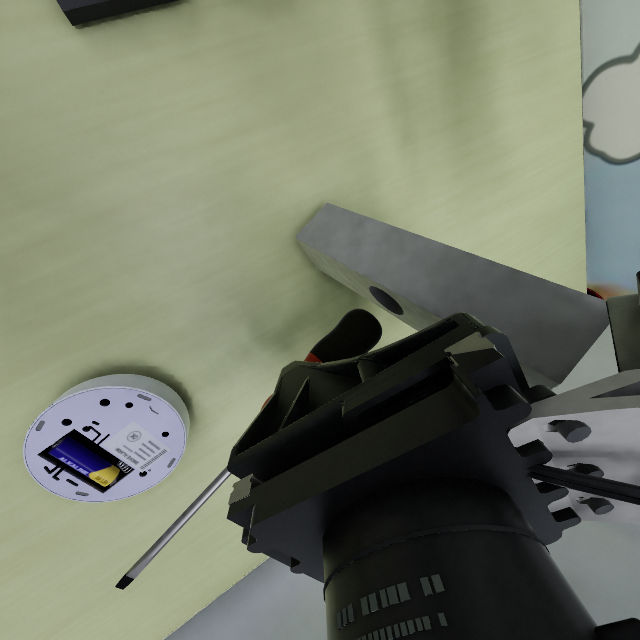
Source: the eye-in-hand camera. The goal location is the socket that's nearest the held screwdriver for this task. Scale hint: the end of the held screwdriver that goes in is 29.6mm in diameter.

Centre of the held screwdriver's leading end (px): (371, 318)
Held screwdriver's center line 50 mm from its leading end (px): (322, 370)
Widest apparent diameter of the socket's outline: 43 px
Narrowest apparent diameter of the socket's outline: 12 px
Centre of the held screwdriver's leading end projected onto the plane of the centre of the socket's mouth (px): (386, 301)
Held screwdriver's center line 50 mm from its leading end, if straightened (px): (323, 371)
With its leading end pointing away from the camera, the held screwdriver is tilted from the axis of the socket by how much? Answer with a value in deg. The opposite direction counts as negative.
10
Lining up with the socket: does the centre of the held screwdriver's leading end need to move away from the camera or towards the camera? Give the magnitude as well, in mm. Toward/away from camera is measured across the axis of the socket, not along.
Can't tell exactly from this view: probably between 5.0 mm towards and 6.0 mm away. A closer look or another angle would help.
